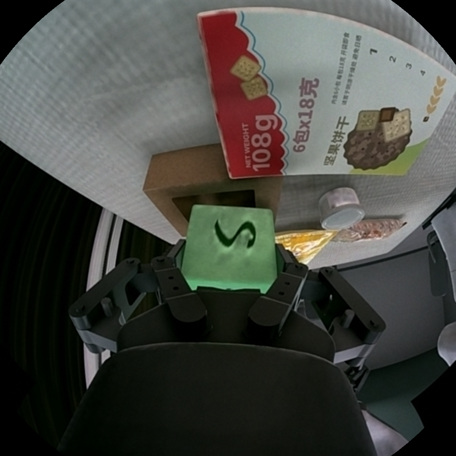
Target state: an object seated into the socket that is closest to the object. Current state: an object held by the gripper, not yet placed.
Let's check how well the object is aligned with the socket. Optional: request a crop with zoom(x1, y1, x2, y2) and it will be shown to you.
zoom(140, 160, 330, 350)
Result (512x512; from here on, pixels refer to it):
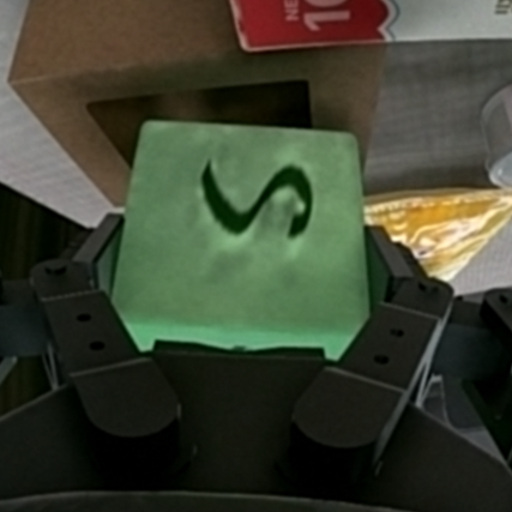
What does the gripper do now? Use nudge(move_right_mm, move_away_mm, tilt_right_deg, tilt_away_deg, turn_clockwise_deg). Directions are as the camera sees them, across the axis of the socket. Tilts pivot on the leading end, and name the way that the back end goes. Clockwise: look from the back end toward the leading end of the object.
nudge(-11.6, -14.6, 4, 10, -9)
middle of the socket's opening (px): (215, 145)
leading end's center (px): (247, 183)
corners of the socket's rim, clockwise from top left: (82, 103), (317, 78), (316, 178), (145, 192)
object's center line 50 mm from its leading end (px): (241, 308)
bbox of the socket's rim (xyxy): [82, 78, 317, 192]
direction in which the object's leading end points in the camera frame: [0.05, -0.82, 0.57]
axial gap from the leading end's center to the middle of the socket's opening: 0.86 cm
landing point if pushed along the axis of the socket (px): (246, 163)
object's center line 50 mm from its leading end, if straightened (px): (251, 315)
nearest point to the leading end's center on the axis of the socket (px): (215, 166)
